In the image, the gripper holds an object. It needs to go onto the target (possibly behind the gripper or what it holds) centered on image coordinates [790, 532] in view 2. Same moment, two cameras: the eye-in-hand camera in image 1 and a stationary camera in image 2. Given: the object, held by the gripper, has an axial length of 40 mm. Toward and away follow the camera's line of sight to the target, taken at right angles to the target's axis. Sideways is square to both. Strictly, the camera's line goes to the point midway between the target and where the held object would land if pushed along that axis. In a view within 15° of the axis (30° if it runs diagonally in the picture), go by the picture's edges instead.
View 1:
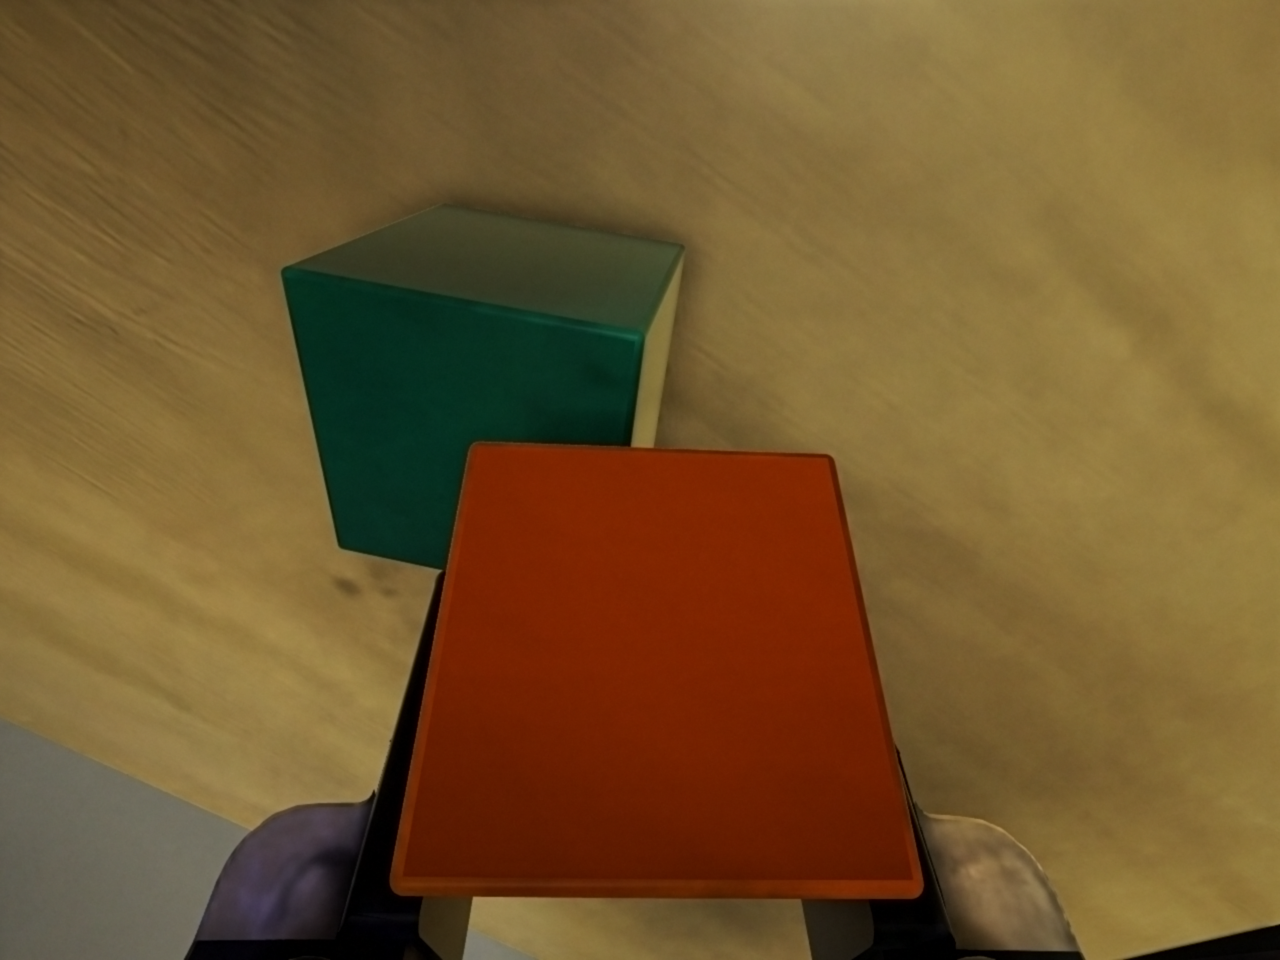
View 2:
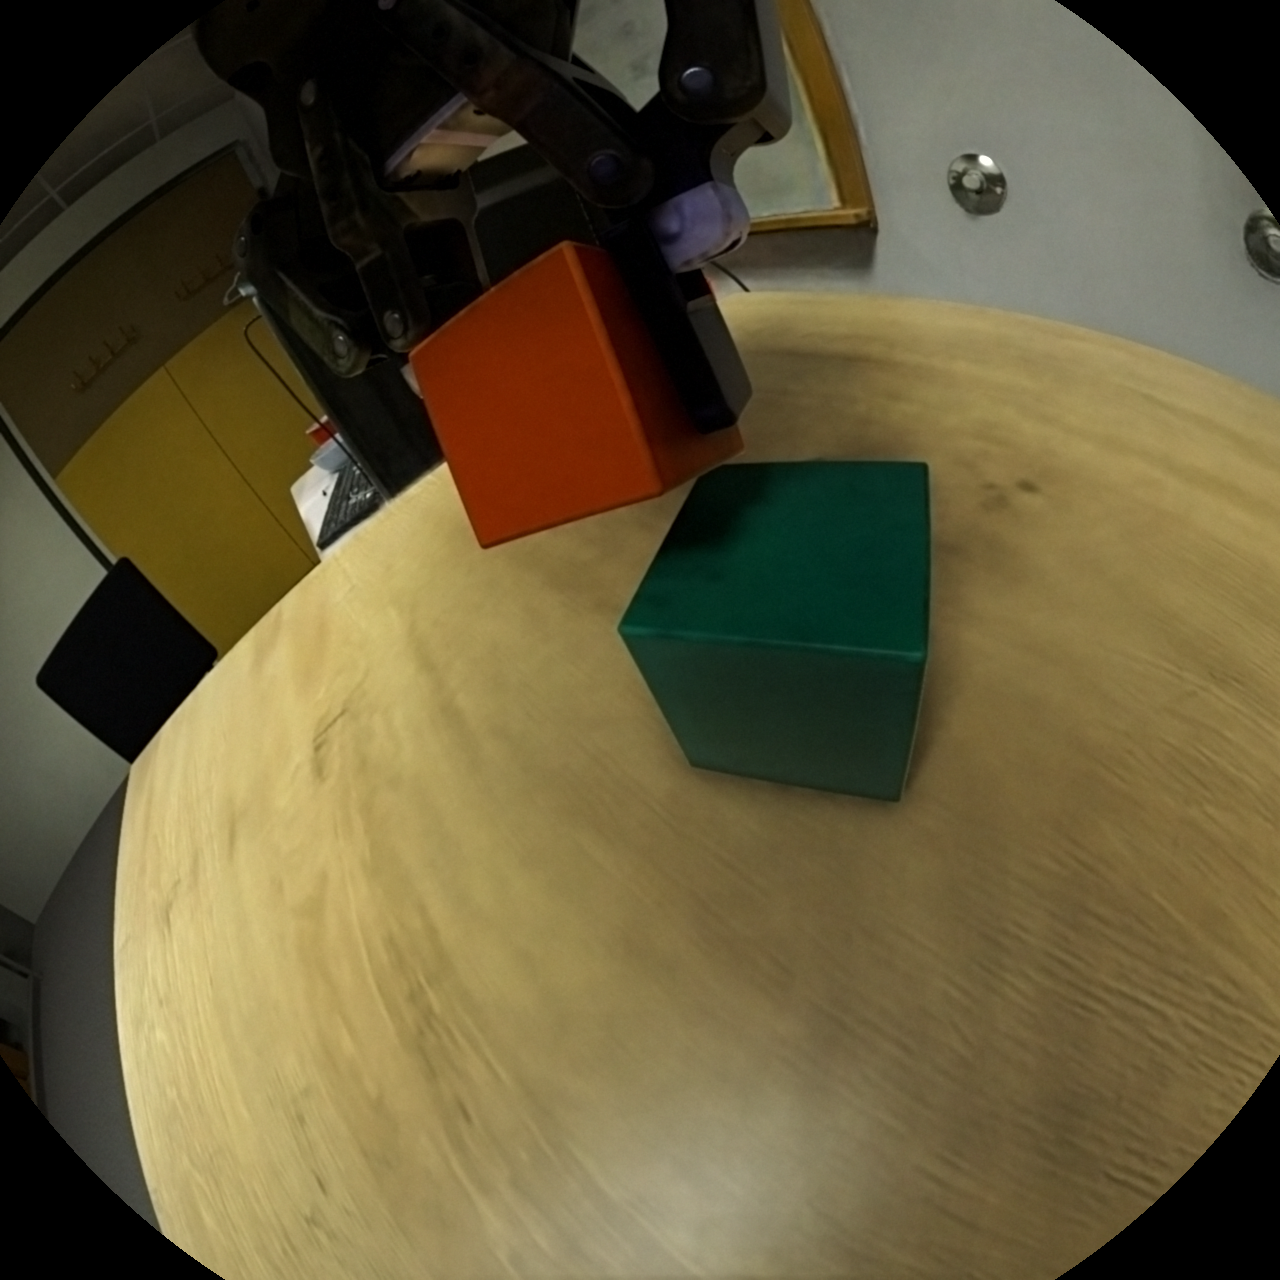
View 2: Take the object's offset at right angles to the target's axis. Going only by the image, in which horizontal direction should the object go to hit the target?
Rightward
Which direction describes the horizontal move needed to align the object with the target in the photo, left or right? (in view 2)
Right
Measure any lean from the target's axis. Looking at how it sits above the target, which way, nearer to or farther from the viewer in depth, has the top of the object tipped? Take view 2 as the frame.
Away from the viewer
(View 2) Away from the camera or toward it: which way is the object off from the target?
away
